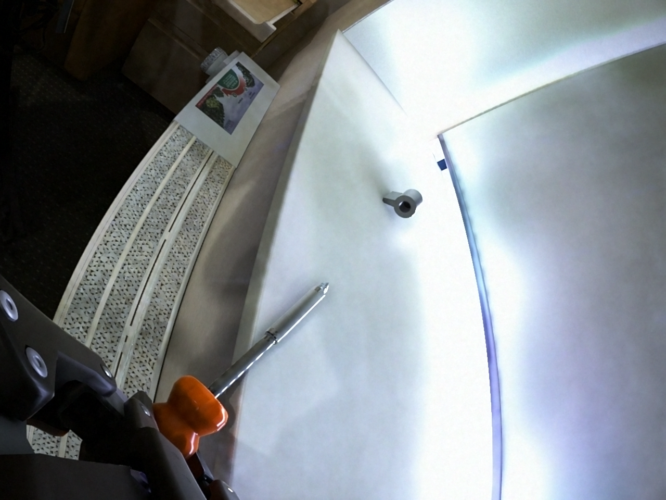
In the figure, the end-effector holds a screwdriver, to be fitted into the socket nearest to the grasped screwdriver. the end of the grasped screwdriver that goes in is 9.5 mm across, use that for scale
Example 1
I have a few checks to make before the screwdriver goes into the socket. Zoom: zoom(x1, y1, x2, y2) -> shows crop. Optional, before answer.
zoom(280, 140, 450, 310)
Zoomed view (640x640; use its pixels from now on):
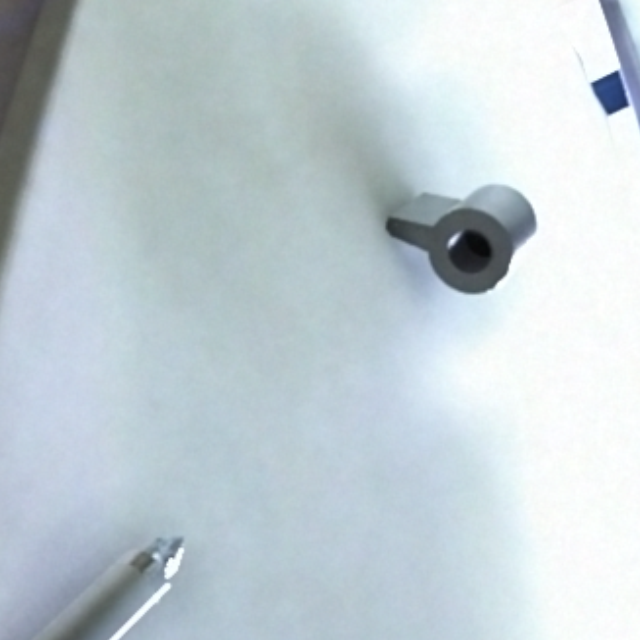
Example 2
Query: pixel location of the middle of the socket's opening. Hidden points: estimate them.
x=469, y=251
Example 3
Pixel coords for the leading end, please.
x=181, y=537
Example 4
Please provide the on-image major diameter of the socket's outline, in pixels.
45 px
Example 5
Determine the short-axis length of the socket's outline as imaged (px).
42 px
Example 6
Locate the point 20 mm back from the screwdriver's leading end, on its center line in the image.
x=116, y=601
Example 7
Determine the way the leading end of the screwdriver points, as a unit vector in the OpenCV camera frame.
[0.51, -0.44, 0.74]
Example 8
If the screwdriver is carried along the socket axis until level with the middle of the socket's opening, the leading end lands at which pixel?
x=454, y=268
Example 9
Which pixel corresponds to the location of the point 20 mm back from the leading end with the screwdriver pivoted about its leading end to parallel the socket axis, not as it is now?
x=122, y=594
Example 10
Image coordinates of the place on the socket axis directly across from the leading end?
x=205, y=513
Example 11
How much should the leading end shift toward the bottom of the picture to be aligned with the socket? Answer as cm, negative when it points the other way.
-0.60
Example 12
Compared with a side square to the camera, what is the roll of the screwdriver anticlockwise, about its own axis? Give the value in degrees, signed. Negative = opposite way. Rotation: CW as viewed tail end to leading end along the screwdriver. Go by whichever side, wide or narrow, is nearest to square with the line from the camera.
29
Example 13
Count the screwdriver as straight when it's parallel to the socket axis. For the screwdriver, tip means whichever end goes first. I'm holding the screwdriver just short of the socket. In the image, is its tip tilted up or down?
Up
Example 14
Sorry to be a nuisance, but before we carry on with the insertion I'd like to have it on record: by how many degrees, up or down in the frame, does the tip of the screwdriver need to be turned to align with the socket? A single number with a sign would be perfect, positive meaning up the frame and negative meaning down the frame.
-5°
